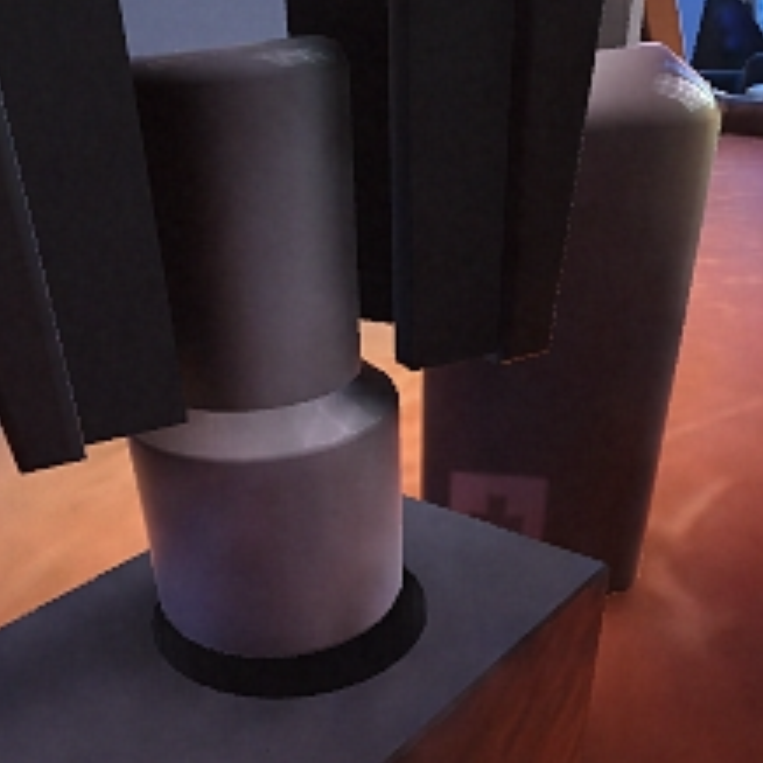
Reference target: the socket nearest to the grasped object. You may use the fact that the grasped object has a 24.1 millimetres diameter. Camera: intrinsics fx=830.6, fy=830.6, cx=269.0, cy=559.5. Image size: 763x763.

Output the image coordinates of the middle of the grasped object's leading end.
(280, 585)
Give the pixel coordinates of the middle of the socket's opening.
(288, 606)
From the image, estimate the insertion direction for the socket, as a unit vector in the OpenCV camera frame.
[0.09, 0.84, 0.53]
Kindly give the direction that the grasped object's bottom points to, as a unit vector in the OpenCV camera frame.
[0.10, 0.84, 0.53]
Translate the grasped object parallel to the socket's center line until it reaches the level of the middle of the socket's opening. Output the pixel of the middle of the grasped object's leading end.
(281, 597)
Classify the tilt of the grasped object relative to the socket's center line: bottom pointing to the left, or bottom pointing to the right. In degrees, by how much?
1° right
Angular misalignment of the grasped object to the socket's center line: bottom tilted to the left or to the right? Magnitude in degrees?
1° right
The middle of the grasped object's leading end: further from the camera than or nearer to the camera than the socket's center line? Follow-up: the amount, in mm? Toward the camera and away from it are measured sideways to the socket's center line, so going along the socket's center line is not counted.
1.7 mm further
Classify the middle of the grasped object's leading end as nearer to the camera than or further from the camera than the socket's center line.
further
